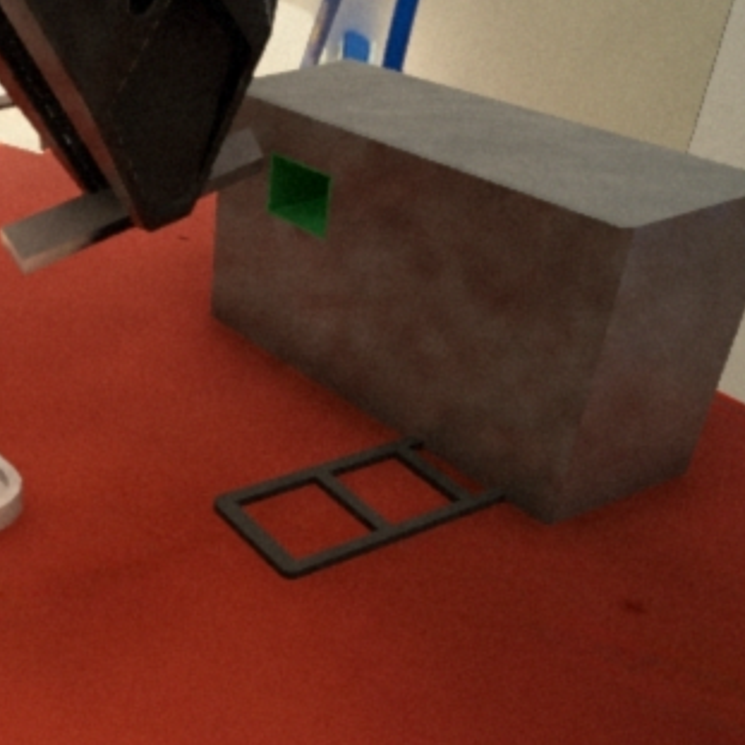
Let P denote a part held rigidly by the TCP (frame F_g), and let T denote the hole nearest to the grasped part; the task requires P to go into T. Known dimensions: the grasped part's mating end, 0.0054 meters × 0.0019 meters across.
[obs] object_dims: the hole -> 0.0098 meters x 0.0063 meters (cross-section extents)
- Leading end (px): (260, 145)
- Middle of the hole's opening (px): (297, 194)
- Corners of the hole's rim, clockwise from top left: (273, 154), (329, 177), (323, 236), (268, 210)
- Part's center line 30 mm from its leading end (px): (18, 245)
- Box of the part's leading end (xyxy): [247, 127, 273, 164]
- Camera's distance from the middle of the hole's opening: 13.4 cm
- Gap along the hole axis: 2.5 mm
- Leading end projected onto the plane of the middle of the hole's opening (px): (279, 141)
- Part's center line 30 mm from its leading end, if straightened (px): (13, 200)
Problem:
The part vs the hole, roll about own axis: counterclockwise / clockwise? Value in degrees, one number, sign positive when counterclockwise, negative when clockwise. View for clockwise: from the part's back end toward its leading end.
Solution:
-16.0
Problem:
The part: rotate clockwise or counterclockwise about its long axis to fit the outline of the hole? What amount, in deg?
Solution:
Counterclockwise, 16.0 degrees
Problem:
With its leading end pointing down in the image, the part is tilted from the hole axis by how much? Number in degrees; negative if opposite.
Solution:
-8.4
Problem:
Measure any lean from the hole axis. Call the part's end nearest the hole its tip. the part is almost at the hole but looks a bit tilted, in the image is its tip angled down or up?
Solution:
its tip is angled up.
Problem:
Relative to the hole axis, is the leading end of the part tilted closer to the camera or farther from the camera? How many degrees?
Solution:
Closer, 4.2 degrees
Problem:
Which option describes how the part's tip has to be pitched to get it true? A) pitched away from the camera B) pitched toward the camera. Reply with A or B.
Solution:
A
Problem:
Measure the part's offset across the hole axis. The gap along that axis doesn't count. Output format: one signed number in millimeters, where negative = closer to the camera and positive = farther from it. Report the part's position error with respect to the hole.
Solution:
2.0
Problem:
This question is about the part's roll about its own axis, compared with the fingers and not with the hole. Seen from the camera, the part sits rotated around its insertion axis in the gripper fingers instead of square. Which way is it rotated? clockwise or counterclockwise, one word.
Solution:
clockwise
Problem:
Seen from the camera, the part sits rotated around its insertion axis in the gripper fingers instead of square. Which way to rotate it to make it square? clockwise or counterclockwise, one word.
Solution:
counterclockwise
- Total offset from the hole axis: 6.2 mm
